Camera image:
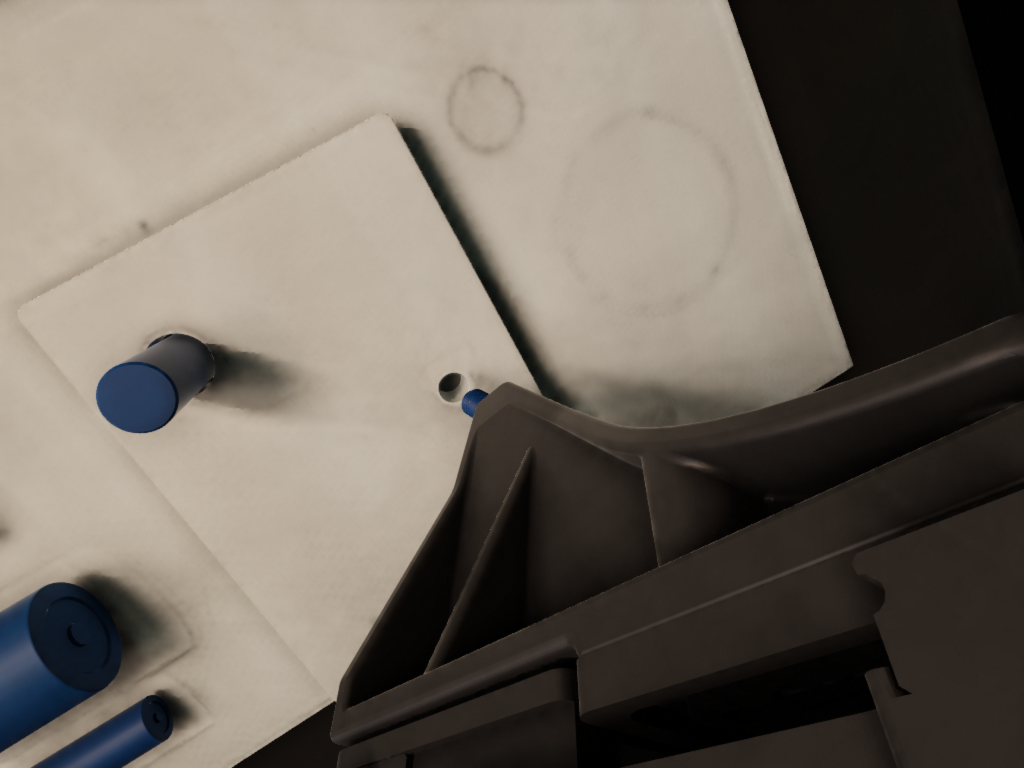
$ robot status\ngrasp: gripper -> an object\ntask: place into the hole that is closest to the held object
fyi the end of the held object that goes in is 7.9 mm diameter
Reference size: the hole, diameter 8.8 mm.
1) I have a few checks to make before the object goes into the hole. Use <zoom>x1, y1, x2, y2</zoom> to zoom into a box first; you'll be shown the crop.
<zoom>410, 360, 510, 460</zoom>
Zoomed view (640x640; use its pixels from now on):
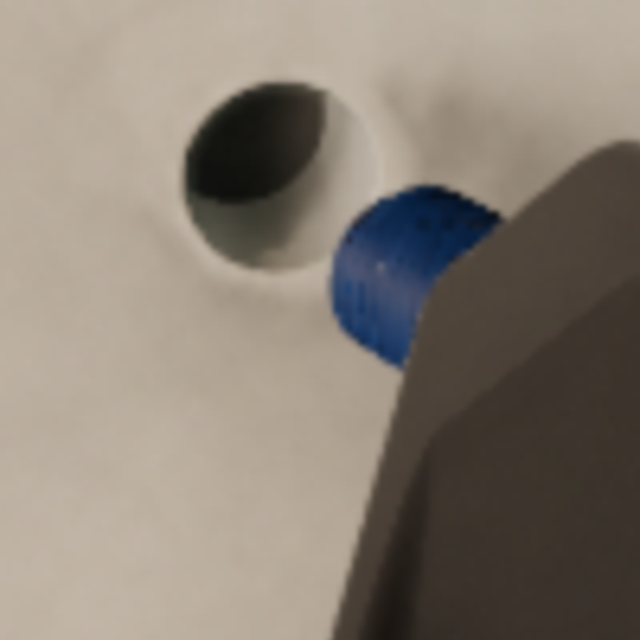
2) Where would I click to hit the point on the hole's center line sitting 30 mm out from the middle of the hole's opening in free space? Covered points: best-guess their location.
(405, 351)
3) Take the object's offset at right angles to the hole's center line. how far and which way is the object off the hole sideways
3.5 mm right
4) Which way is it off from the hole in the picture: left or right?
Right
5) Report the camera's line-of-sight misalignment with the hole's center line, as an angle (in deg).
16.1 deg
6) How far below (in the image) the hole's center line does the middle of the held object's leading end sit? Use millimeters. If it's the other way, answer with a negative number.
+1.2
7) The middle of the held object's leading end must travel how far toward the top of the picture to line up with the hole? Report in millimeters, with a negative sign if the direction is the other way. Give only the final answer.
+1.2
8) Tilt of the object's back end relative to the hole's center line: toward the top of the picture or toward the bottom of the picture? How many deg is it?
Unclear from this view: somewhere between 11.0 deg up and 20.0 deg down. A closer look or another angle would help.
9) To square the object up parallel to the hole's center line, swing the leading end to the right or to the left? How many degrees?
Can't tell exactly from this view: probably between 0.0 deg and 30.0 deg right. A closer look or another angle would help.
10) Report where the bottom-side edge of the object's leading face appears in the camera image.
(413, 359)
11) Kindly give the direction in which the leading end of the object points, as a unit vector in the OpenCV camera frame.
[-0.45, -0.20, 0.87]
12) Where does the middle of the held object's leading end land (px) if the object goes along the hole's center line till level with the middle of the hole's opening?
(356, 199)
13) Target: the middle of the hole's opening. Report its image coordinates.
(281, 178)
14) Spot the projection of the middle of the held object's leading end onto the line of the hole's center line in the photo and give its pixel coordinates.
(332, 248)
